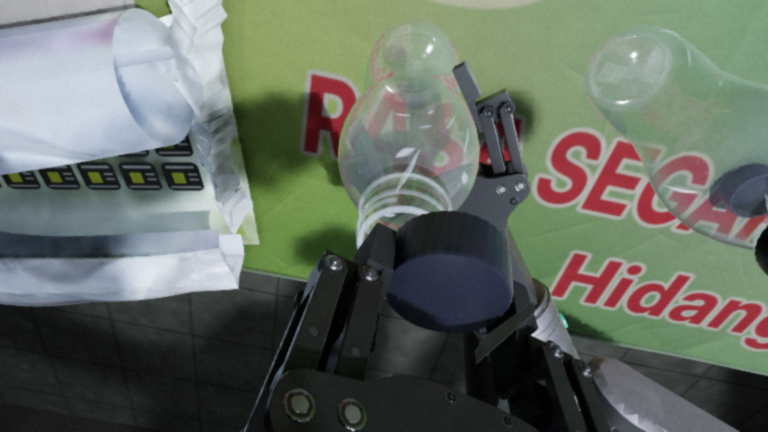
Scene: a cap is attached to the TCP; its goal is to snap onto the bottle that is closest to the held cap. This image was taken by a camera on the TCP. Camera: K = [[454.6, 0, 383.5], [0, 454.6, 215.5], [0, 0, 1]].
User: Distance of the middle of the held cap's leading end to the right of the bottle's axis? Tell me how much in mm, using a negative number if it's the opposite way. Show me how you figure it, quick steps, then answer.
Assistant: Leading end at (448, 255), bottle at (402, 247)
Gap along the axis ≈ 5.3 mm
Pushed straight on, it lands at (448, 245)
Its miss has a component of 45.6 px to the right
Scale that way ≈ 2.86 px/mm
Offset = 45.6 / 2.86 = 15.9 mm
Final answer: 15.9

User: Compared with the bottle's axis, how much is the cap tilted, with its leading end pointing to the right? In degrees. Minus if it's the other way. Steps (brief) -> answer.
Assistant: Leading end at (448, 255)
10 mm back along its center line: (447, 277)
If it were straight, that would be at (449, 275)
The difference has a component of 2.3 px to the left
At about 3.13 px/mm, that's 2.3 / 3.13 = 0.7 mm
Its back end leans asin(0.7 / 10) = 4° that way, so its leading end points to the right
Final answer: 4

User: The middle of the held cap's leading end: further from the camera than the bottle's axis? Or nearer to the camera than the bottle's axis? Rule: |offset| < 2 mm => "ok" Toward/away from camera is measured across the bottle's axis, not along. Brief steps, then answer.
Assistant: Leading end at (448, 255), bottle at (402, 247)
Gap along the axis ≈ 5.3 mm
Pushed straight on, it lands at (448, 245)
Its miss has a component of 2.4 px nearer to the camera
Scale that way ≈ 2.21 px/mm
Offset = 2.4 / 2.21 = 1.1 mm
Final answer: ok
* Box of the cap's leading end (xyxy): [390, 210, 510, 293]
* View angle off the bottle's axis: 39 deg
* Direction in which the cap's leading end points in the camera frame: [0.15, -0.66, 0.74]
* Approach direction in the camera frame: [0.08, -0.58, 0.81]
